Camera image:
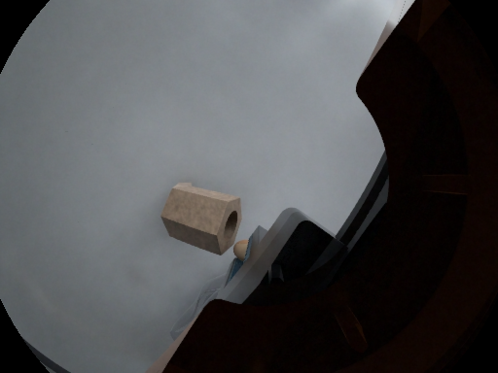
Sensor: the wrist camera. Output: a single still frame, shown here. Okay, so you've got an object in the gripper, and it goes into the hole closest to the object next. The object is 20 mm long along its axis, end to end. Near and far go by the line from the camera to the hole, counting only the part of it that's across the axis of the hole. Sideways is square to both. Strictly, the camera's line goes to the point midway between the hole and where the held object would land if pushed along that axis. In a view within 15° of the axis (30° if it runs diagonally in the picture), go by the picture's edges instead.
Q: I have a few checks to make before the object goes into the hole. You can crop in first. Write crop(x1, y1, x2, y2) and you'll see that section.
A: crop(180, 190, 290, 300)
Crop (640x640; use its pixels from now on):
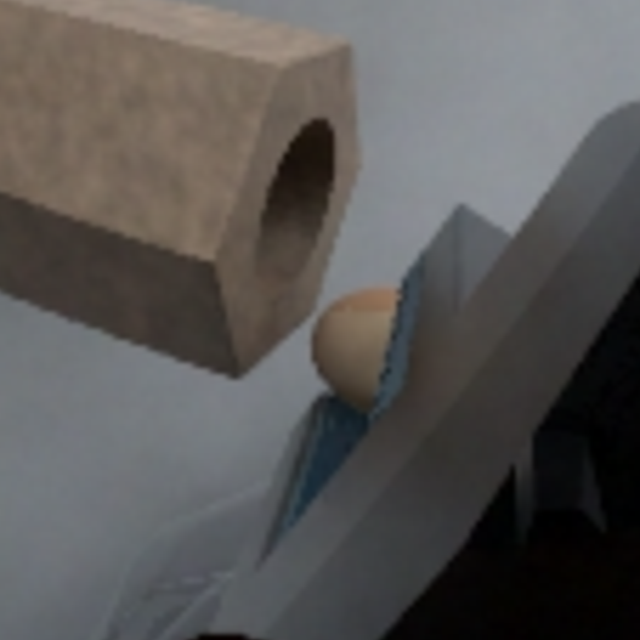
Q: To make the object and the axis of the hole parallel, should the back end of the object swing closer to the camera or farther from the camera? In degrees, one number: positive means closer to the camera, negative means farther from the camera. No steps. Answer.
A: -2.2
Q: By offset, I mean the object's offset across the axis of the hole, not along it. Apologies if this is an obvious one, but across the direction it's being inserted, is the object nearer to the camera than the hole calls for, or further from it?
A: further
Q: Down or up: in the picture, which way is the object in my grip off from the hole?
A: down
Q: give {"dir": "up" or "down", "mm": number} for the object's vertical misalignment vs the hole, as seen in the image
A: {"dir": "down", "mm": 10.8}
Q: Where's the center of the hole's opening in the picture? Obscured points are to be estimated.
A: (298, 206)
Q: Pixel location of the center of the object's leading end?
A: (315, 328)
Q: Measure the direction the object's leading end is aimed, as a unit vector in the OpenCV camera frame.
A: [-0.93, -0.18, 0.33]
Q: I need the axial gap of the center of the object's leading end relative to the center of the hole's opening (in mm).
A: 3.0 mm
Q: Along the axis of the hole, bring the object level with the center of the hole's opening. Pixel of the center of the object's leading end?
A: (287, 320)
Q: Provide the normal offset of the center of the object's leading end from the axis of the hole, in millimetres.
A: 12.4 mm
